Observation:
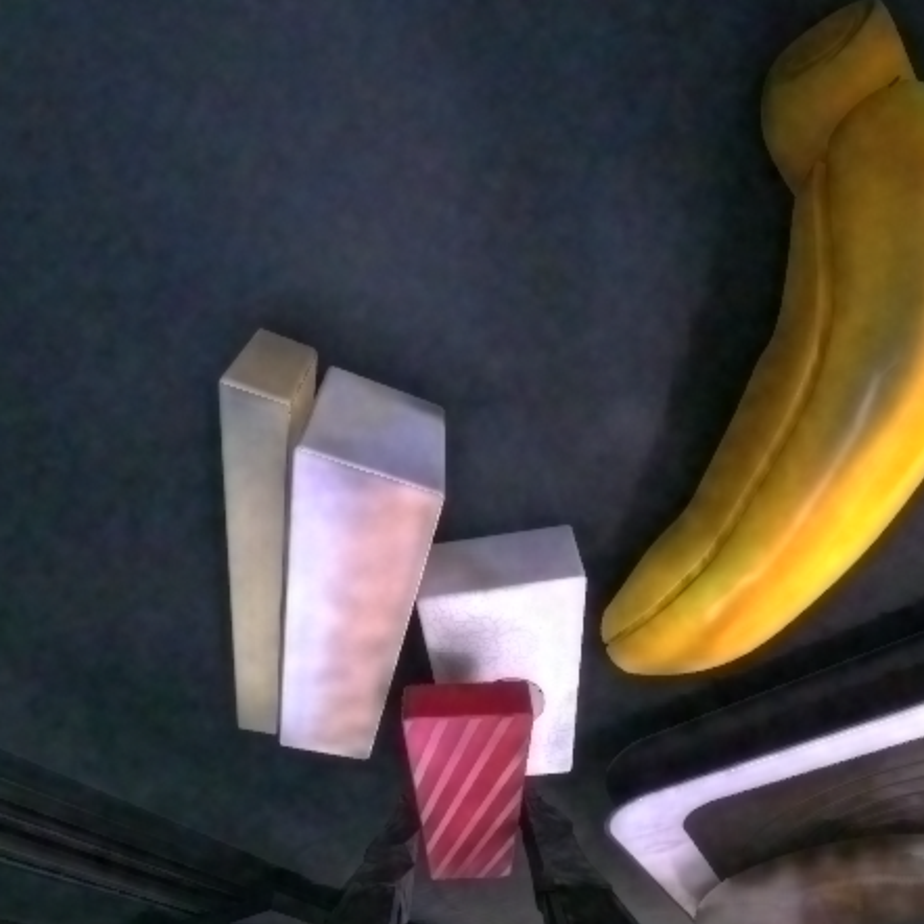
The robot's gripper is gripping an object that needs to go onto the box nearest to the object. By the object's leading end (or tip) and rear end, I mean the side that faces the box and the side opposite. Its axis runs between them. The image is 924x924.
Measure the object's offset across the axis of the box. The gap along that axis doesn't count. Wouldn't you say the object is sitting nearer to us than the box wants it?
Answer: No
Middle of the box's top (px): (508, 706)
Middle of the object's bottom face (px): (468, 786)
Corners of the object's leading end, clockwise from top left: (402, 684), (529, 678), (508, 849), (430, 852)
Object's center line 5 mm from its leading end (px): (468, 803)
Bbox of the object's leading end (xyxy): [402, 678, 529, 852]
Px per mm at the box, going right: 3.8
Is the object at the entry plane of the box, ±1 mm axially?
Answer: No
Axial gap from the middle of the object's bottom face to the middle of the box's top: 17.6 mm
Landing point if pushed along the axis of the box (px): (466, 734)
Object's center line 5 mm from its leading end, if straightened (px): (468, 803)
